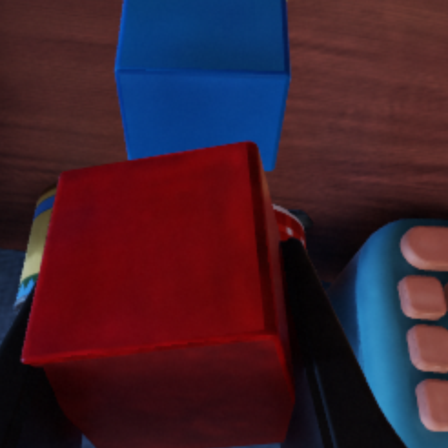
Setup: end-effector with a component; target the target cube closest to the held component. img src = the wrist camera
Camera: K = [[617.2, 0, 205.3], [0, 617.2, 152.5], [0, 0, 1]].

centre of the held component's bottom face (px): (180, 219)
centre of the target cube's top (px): (201, 127)
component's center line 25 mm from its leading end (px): (175, 372)
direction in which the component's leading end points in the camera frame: [0.00, -0.71, 0.71]
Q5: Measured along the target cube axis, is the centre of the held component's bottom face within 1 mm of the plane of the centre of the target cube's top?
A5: no
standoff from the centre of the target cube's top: 20.7 mm
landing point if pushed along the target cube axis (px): (187, 115)
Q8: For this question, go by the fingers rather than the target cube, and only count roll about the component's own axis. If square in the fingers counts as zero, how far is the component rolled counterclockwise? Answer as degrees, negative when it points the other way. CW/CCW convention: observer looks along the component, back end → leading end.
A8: +13
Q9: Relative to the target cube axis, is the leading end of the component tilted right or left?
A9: left
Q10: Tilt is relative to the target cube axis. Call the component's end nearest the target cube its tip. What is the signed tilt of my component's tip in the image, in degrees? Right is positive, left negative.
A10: -2°
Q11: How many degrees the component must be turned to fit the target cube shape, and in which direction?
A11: 13° clockwise
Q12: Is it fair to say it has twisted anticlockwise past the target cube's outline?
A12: Yes
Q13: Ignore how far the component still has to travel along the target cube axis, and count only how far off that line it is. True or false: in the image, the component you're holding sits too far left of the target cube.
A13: True
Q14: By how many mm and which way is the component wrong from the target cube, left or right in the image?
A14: 2.7 mm left
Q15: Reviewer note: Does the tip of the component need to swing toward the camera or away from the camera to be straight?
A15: The tip needs to swing 10° toward the camera.
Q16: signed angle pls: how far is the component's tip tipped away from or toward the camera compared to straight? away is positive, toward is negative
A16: +10°
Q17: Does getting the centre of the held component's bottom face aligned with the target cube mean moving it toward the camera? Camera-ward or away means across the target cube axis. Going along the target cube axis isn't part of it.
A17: no
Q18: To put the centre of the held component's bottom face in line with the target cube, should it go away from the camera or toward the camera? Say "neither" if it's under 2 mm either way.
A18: away
